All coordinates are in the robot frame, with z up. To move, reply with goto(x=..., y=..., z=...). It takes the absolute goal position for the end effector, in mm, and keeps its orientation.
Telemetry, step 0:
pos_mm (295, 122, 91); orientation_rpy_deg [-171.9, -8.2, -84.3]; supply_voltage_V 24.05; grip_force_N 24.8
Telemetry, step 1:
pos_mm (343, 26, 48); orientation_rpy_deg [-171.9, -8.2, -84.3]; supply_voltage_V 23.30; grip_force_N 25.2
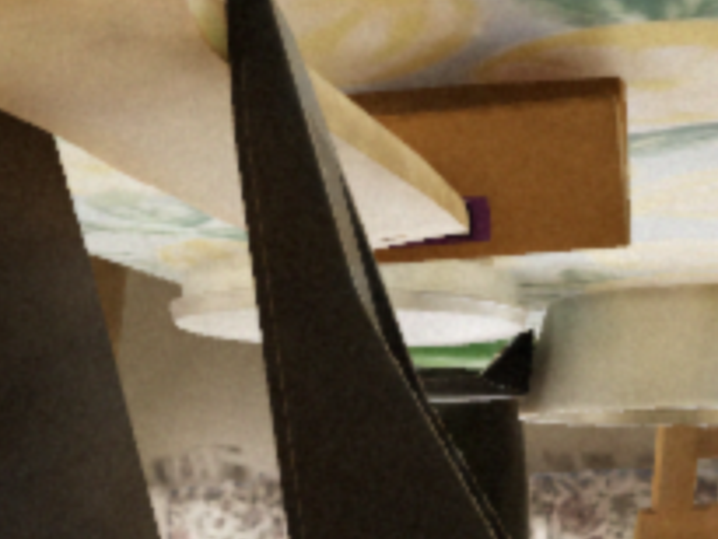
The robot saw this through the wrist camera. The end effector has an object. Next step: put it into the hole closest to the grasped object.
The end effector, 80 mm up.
goto(x=343, y=26, z=128)
